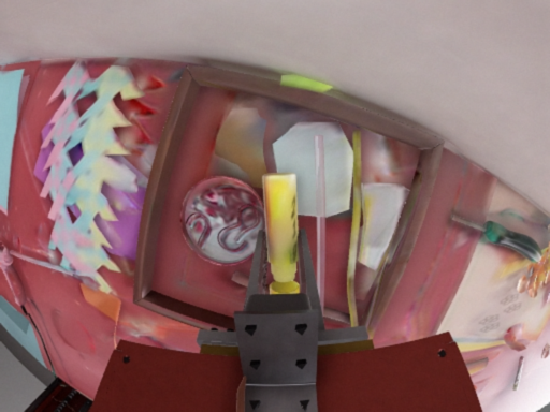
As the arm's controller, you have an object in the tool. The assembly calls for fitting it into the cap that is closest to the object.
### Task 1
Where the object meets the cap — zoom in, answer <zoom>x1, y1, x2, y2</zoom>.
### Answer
<zoom>210, 170, 360, 320</zoom>
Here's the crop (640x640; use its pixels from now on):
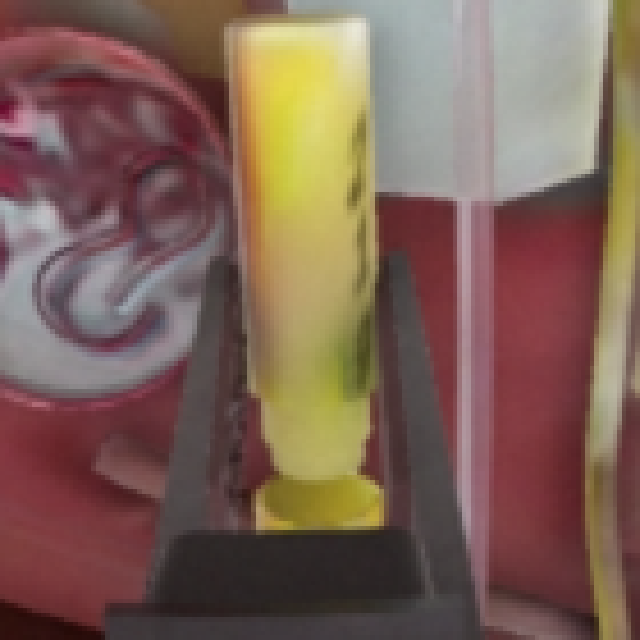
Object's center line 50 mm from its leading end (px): (305, 203)
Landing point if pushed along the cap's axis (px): (318, 492)
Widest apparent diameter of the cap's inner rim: 111 px
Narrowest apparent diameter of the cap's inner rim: 52 px
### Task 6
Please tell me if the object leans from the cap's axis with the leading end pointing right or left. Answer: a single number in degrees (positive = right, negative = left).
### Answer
1
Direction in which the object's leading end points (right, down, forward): [0.06, 0.98, 0.19]
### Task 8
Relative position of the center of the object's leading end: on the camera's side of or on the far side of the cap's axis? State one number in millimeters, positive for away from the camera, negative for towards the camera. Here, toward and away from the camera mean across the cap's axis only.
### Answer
2
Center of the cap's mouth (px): (318, 496)
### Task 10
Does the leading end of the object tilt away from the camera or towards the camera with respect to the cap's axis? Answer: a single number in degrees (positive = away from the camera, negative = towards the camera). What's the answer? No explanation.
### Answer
1
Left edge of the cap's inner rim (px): (262, 497)
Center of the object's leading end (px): (318, 459)
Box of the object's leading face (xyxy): [272, 438, 363, 481]
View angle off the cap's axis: 61 deg
